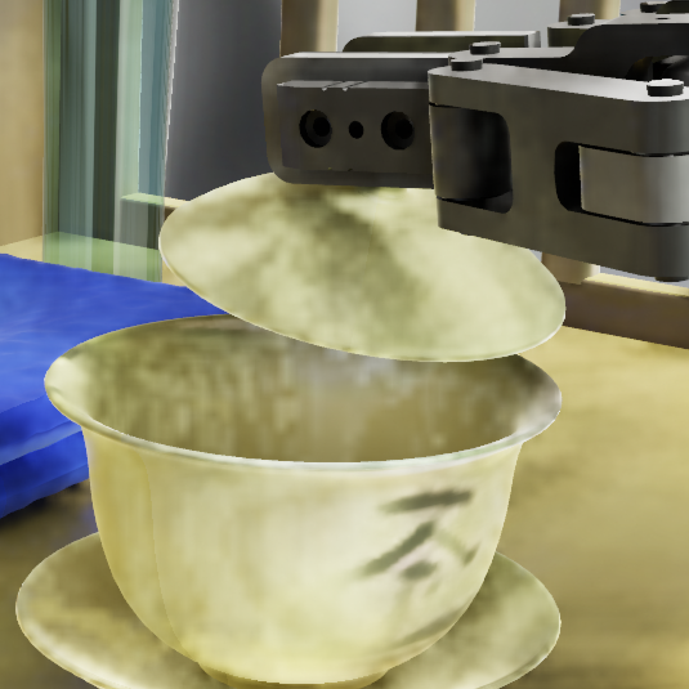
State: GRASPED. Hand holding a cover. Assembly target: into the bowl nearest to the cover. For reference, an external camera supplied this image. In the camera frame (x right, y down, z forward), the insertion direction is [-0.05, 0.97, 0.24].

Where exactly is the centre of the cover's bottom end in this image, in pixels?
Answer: (363, 271)

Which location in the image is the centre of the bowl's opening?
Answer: (302, 383)

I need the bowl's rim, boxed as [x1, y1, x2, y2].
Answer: [64, 321, 541, 460]

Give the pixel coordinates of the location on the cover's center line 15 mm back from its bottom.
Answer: (378, 195)

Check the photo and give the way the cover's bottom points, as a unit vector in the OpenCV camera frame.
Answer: [-0.19, 0.91, 0.38]

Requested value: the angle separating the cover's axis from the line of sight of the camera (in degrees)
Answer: 68°

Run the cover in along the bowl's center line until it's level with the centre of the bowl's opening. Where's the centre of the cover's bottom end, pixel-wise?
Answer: (359, 355)

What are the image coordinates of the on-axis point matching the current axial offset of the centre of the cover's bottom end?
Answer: (306, 295)

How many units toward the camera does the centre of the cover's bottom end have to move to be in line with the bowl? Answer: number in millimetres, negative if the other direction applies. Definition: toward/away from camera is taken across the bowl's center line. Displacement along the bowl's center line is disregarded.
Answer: +19.2

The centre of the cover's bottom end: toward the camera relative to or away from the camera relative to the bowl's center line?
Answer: Away

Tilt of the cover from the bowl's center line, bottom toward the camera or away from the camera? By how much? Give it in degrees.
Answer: Away, 9°

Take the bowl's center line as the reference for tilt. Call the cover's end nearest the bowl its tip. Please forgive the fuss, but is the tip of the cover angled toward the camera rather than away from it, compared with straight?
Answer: No

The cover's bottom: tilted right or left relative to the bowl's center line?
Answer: Left

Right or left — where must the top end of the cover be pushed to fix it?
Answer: It must be pushed to the left.

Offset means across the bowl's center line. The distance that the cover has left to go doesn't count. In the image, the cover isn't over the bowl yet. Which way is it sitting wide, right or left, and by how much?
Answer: Right, 9.8 mm

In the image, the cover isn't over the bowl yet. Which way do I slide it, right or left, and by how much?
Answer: Left, 9.8 mm

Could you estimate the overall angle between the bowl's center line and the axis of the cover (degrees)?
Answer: 11°
